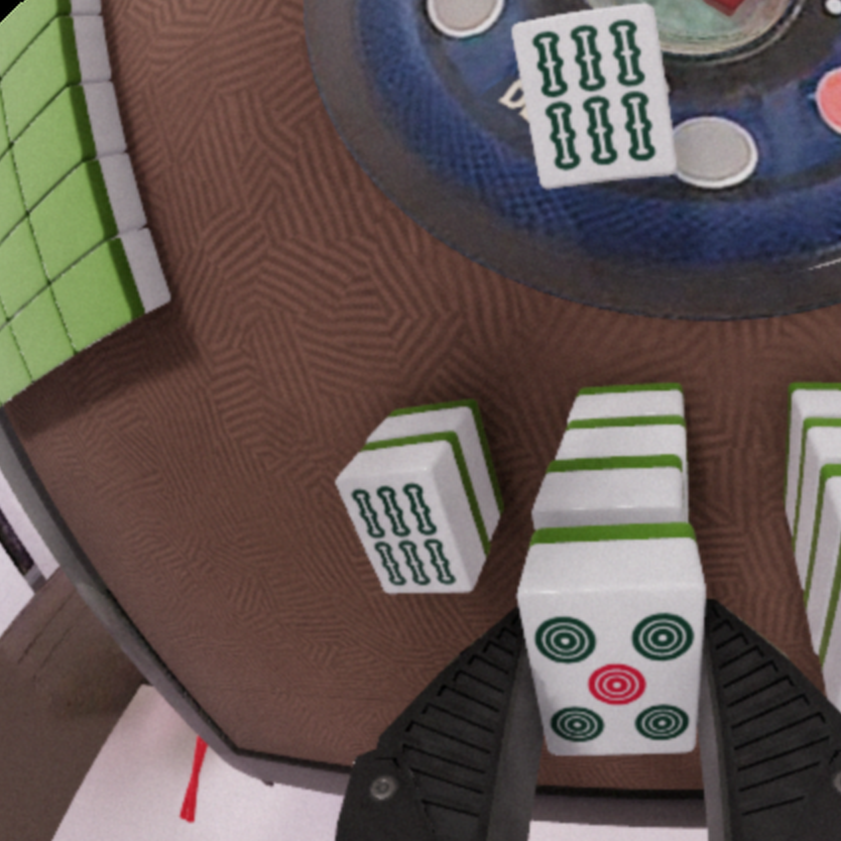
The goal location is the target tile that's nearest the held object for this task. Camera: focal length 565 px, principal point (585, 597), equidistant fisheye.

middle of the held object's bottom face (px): (618, 612)
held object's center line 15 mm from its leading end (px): (617, 653)
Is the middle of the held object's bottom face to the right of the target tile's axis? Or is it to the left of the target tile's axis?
right
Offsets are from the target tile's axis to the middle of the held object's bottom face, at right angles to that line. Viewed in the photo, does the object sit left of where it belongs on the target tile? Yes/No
No
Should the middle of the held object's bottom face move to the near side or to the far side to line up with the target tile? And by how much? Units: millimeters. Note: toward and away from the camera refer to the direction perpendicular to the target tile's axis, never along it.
0.4 mm to the far side
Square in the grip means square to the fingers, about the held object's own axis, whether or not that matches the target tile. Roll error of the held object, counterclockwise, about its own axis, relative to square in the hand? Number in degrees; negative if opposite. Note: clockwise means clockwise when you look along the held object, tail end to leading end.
0
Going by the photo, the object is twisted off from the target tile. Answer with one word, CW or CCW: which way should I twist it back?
CCW
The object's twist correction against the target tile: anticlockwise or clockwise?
The twist correction is anticlockwise.
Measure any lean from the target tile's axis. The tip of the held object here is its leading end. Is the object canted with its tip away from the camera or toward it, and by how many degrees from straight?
Tip away from the camera, 7°
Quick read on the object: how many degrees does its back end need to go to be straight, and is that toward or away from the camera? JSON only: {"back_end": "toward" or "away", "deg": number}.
{"back_end": "away", "deg": 7}
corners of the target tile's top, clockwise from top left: (528, 509), (682, 504), (686, 652), (562, 651)
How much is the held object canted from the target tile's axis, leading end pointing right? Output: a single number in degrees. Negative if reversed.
-4
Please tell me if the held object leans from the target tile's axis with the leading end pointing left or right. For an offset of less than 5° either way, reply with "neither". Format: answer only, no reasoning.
neither
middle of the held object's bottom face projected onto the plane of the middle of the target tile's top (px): (621, 587)
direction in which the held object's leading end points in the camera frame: [0.06, -0.59, 0.81]
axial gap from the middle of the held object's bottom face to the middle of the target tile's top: 9.0 mm
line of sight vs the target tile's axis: 42°
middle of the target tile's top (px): (614, 587)
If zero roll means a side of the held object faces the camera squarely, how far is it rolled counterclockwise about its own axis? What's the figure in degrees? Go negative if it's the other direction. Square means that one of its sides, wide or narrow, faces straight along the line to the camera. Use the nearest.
4
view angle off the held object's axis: 38°
